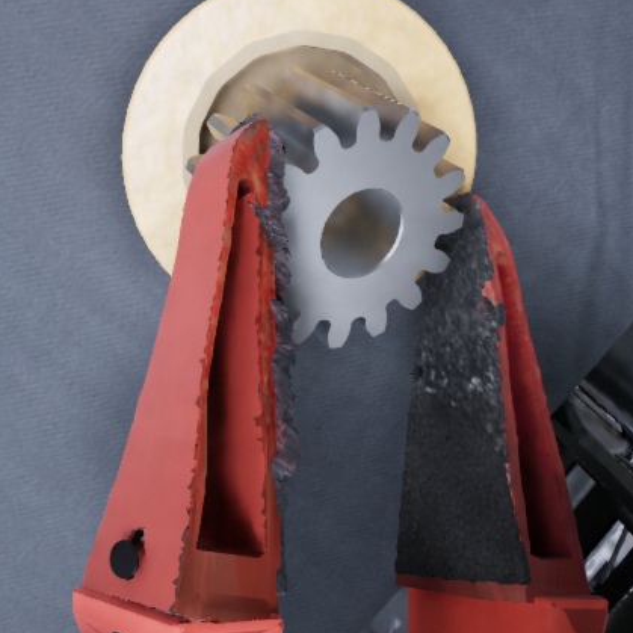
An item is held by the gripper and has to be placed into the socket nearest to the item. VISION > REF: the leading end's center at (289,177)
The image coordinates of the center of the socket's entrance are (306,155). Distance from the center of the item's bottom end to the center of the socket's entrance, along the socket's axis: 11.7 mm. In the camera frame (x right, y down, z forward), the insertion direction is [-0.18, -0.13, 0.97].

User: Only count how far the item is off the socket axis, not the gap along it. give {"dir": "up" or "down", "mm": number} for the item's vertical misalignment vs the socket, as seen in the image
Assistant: {"dir": "down", "mm": 2.4}

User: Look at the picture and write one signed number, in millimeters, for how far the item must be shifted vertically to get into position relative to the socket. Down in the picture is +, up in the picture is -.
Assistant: -2.4 mm

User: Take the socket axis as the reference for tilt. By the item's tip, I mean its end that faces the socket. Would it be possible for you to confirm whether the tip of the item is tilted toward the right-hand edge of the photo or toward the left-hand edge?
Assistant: It is tilted toward the left-hand edge.

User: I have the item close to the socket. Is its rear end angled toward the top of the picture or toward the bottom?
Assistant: Bottom

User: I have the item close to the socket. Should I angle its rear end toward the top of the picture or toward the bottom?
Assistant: Top
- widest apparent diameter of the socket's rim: 217 px
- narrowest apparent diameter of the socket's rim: 210 px
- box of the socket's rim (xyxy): [198, 45, 411, 260]
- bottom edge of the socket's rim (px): (306,261)
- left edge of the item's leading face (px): (181,196)
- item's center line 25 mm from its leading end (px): (362,233)
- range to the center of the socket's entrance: 16.1 cm
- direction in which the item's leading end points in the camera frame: [-0.48, -0.33, 0.81]
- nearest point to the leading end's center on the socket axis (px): (318,164)
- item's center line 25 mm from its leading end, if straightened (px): (316,204)
